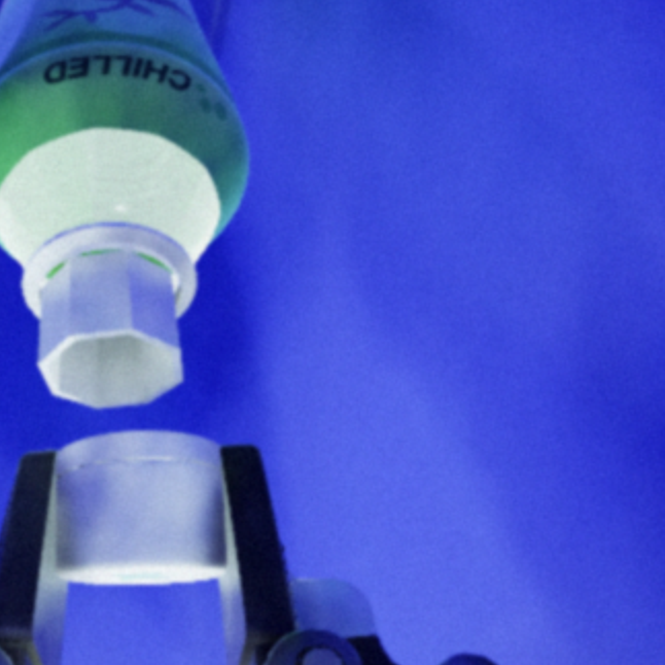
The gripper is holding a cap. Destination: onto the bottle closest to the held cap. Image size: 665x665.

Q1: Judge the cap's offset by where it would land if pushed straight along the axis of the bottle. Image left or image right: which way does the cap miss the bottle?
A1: Image right
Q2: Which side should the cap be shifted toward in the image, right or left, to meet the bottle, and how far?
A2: Left, 4 mm
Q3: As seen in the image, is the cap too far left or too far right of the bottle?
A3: Too far right
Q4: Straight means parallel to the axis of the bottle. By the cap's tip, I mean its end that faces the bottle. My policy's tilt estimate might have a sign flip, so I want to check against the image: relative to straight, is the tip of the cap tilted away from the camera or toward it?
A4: The tip is tilted toward the camera.
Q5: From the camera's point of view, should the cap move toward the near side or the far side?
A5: Toward the near side.
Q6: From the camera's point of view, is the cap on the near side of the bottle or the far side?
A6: The far side.
